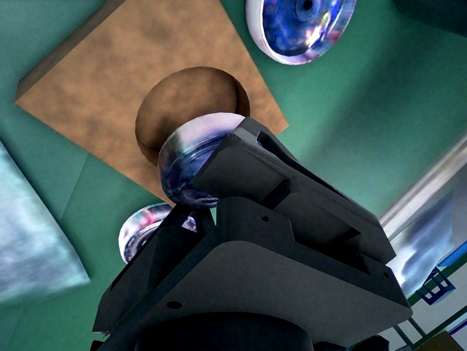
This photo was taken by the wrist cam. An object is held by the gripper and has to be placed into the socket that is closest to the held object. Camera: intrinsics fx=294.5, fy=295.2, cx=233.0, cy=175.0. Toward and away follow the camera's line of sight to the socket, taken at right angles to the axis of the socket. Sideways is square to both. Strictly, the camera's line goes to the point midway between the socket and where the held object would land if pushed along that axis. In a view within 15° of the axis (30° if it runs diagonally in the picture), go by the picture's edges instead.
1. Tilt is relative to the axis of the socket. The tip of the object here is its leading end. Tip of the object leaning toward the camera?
Yes
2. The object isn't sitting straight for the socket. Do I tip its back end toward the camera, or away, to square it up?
Toward
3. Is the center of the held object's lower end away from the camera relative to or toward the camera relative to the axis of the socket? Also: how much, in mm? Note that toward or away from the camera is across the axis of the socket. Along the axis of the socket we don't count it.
away, 17 mm
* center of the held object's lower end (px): (211, 155)
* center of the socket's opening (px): (196, 126)
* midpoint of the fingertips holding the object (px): (223, 163)
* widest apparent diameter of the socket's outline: 120 px
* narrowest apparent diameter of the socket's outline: 101 px
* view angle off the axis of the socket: 36°
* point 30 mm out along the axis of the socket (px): (216, 156)
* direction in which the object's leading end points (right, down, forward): [-0.32, -0.74, 0.59]
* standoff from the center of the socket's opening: 8 mm
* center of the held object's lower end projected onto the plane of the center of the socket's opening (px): (206, 147)
